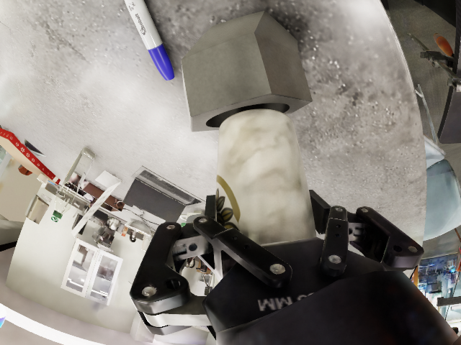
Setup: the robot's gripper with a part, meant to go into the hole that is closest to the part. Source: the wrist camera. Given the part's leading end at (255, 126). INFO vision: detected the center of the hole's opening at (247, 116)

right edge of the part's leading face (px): (291, 123)
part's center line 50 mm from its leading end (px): (261, 182)
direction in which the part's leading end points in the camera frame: [-0.05, -0.96, 0.26]
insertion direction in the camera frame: [-0.20, -0.98, -0.04]
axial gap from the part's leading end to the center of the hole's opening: 10.8 mm
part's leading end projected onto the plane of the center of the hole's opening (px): (253, 115)
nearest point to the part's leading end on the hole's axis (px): (250, 128)

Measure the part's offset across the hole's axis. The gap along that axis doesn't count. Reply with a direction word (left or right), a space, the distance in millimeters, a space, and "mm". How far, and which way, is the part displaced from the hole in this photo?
right 5.0 mm

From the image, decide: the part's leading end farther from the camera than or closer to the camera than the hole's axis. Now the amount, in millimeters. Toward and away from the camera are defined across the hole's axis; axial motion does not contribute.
Can't tell exactly from this view: probably between 6.0 mm closer and 13.0 mm farther. A closer look or another angle would help.

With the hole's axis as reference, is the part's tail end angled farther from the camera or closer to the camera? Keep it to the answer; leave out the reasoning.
closer

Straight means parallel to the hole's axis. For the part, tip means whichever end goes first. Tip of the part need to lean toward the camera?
Yes
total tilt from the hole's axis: 19°
